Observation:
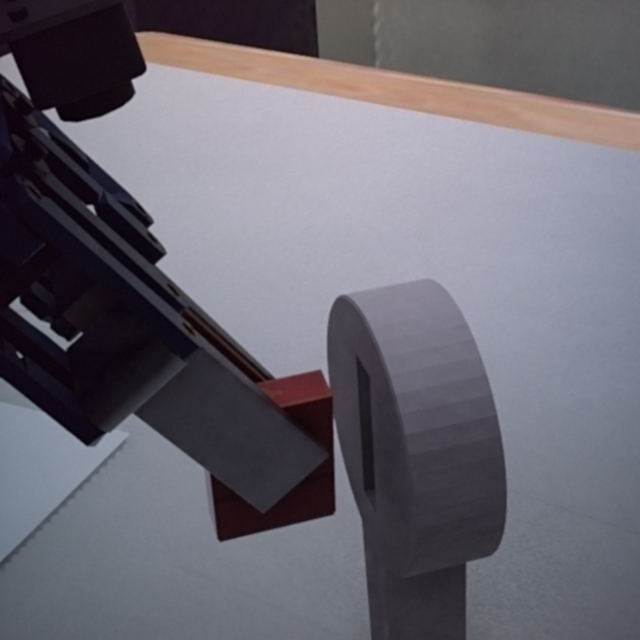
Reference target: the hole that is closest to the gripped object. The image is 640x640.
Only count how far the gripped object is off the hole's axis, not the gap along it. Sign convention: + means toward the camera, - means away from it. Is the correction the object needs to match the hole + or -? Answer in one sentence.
The correction is -.
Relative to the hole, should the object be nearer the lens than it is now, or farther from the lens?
Farther
